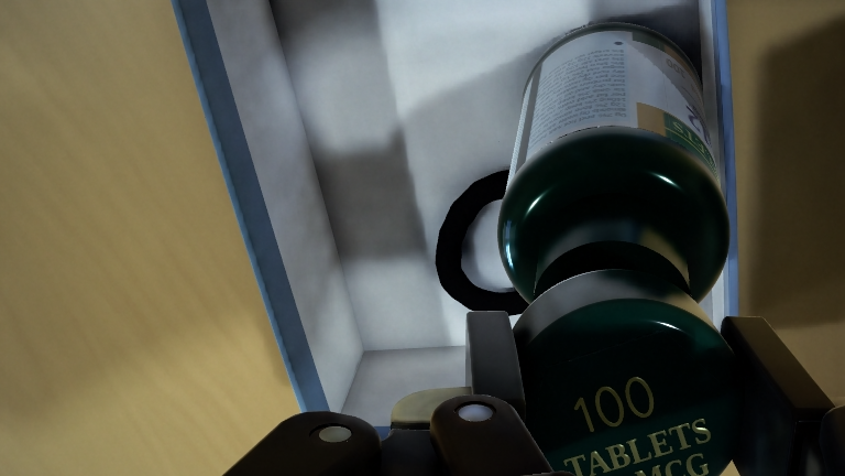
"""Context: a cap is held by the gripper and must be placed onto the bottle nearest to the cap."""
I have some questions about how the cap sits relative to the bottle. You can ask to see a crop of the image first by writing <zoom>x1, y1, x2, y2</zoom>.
<zoom>400, 146, 730, 476</zoom>
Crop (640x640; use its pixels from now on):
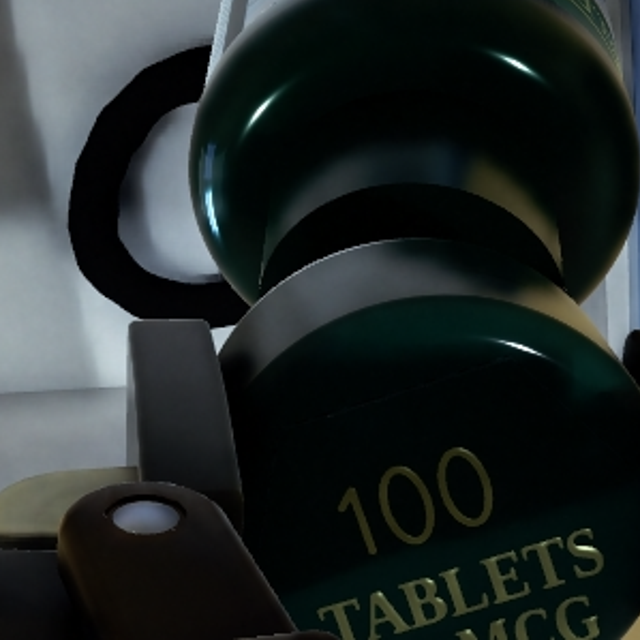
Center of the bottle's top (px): (409, 313)
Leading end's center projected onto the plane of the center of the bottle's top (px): (407, 314)
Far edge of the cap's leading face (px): (415, 624)
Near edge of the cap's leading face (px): (399, 235)
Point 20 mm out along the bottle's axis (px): (410, 436)
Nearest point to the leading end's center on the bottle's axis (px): (410, 435)
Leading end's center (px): (408, 436)
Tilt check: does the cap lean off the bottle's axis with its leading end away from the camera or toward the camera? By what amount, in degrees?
Away, 14 degrees
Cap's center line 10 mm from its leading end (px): (425, 485)
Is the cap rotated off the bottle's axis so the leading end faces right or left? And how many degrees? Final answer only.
Left, 8 degrees
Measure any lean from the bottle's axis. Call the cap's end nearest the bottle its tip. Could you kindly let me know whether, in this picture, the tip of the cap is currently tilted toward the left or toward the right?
The tip is tilted toward the left.
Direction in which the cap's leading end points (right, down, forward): [0.04, -0.29, 0.96]
